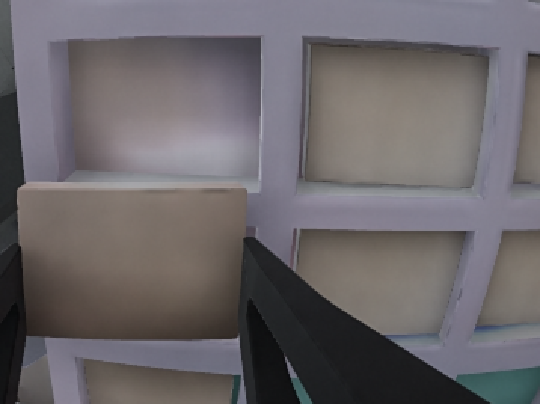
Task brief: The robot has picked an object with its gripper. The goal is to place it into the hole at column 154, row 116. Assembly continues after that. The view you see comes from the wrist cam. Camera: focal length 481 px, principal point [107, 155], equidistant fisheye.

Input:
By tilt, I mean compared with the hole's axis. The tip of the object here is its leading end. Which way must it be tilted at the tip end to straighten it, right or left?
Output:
right
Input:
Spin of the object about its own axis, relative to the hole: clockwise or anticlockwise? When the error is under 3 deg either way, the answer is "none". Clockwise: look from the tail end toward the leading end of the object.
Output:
none
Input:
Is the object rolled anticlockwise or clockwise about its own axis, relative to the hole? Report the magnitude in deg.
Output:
0.6 deg clockwise
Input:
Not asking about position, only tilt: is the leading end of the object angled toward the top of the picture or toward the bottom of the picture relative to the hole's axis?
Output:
down
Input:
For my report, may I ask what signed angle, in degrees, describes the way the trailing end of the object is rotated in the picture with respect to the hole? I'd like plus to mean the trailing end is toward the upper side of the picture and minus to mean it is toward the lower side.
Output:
+10.6°
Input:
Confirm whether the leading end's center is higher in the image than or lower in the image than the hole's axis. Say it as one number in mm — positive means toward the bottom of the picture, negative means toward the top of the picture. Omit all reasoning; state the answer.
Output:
+32.0
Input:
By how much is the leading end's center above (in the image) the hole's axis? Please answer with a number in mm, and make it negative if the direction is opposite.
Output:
-32.0
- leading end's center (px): [132, 256]
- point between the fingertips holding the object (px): [131, 261]
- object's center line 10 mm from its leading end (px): [131, 269]
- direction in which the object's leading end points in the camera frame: [0.08, -0.10, 0.99]
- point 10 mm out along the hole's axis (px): [146, 124]
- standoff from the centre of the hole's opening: 17.5 mm
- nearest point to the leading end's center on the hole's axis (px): [139, 131]
